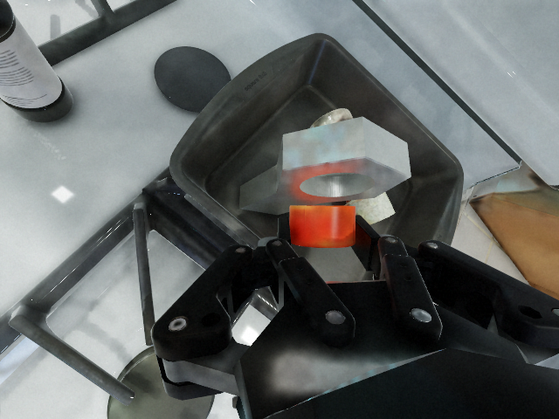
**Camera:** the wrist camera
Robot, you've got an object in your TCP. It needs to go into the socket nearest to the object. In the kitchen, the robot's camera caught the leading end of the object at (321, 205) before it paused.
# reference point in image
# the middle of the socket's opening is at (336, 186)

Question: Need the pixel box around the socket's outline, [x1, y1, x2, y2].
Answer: [299, 172, 374, 196]

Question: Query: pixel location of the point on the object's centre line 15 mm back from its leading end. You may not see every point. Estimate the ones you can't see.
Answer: (321, 228)

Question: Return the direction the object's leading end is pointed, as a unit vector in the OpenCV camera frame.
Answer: [0.01, -1.00, -0.02]

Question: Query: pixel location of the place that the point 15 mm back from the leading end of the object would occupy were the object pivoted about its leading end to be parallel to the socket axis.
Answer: (322, 228)

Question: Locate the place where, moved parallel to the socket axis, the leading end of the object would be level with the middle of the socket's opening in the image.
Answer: (321, 194)

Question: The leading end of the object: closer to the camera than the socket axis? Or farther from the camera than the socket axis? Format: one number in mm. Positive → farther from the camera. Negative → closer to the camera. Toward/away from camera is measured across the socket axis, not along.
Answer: 14.8

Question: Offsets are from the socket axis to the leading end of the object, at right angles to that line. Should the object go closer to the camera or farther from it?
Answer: Closer

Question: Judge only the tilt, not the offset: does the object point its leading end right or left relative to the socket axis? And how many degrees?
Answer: 2° right

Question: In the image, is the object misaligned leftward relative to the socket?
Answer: Yes

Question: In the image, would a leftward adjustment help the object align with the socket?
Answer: No

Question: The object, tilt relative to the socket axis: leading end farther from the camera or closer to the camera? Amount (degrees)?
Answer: 15° closer

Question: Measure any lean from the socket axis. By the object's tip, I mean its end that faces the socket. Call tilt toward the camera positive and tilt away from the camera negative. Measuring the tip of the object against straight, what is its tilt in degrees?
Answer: +15°

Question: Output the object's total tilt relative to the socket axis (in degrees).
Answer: 15
